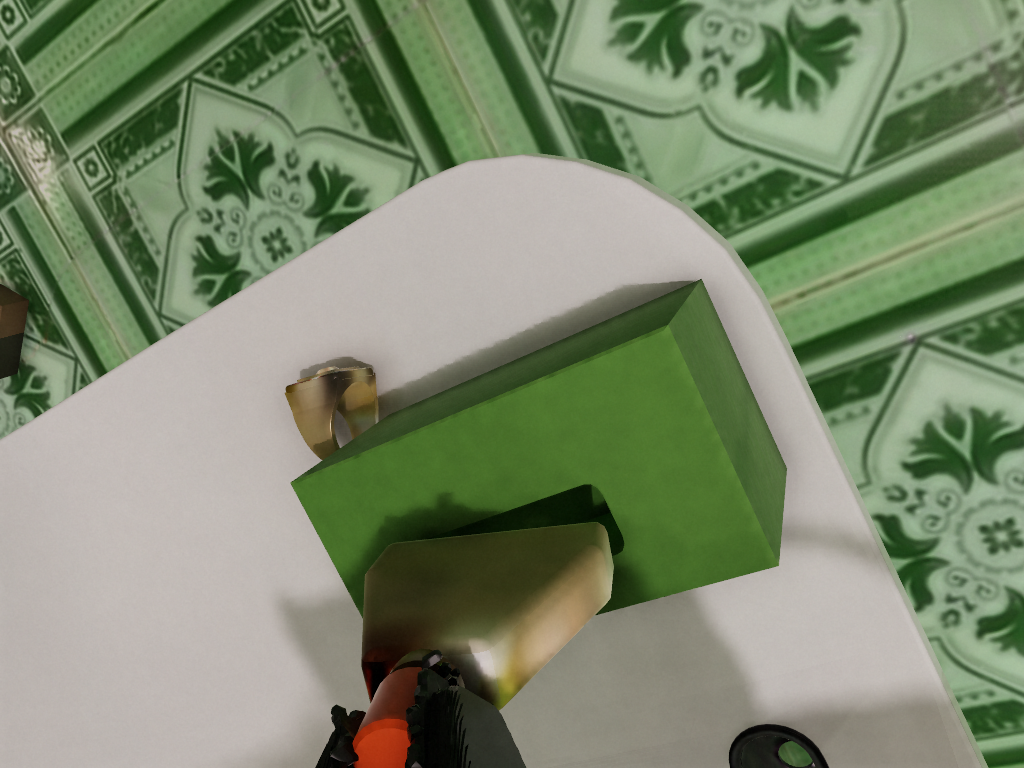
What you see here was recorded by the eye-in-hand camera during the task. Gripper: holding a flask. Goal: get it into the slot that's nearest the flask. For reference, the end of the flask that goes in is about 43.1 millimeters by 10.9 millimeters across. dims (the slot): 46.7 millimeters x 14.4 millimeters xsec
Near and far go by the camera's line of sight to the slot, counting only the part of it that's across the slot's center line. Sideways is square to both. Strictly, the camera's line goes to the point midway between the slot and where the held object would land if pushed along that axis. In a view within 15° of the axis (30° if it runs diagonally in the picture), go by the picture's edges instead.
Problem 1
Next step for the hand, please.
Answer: Swing the flask's back end 3° to the left and 8° away from the viewer, pivoting on its leading end. Twist it 15° anticlockwise, as seen from its back end. Then push it straight in.
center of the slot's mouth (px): (503, 551)
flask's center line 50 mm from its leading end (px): (408, 717)
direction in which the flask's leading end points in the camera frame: [0.22, -0.22, 0.95]
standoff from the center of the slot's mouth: 3 mm
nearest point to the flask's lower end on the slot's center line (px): (497, 558)
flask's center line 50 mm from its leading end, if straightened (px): (367, 735)
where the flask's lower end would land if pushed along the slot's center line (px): (503, 548)
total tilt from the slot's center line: 8°
